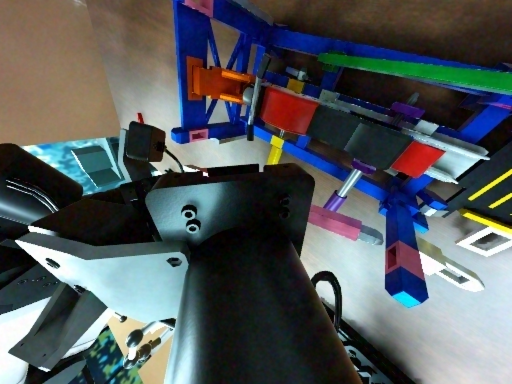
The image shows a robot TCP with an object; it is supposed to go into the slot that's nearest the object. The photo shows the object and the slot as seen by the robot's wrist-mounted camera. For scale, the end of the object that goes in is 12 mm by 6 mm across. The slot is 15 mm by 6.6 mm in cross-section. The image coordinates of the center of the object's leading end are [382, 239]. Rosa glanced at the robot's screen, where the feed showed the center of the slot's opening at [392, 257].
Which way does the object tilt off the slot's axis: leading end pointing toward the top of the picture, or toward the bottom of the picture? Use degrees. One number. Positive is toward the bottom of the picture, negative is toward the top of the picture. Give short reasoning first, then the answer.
Leading end at [382, 239]
50 mm back along its center line: [307, 211]
If it were straight, that would be at [313, 198]
The difference has a component of 15.1 px toward the bottom of the picture
At about 1.28 px/mm, that's 15.1 / 1.28 = 11.8 mm
Its back end leans asin(11.8 / 50) = 14° that way, so its leading end points toward the top of the picture
So: -14

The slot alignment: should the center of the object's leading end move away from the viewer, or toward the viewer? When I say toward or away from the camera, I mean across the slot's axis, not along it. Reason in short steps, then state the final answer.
Leading end at [382, 239], slot at [392, 257]
Gap along the axis ≈ 8.3 mm
Pushed straight in, it lands at [396, 248]
Its miss has a component of 2.5 px away from the viewer
Scale that way ≈ 0.82 px/mm
Offset = 2.5 / 0.82 = 3.0 mm
So: toward

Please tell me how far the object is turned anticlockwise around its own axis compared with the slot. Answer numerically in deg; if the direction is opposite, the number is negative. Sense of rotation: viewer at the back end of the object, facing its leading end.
10

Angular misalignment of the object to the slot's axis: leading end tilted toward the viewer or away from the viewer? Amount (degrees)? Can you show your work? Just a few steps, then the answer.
If it were straight, the object would be seen about 71° from end-on
It's seen about 78° from end-on
Its back end leans 78 - 71 = 7° away from the viewer, so its leading end points toward the viewer
So: toward, 7°

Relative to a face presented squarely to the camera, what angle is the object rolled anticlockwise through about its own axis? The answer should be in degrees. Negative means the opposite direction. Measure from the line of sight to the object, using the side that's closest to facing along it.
-26
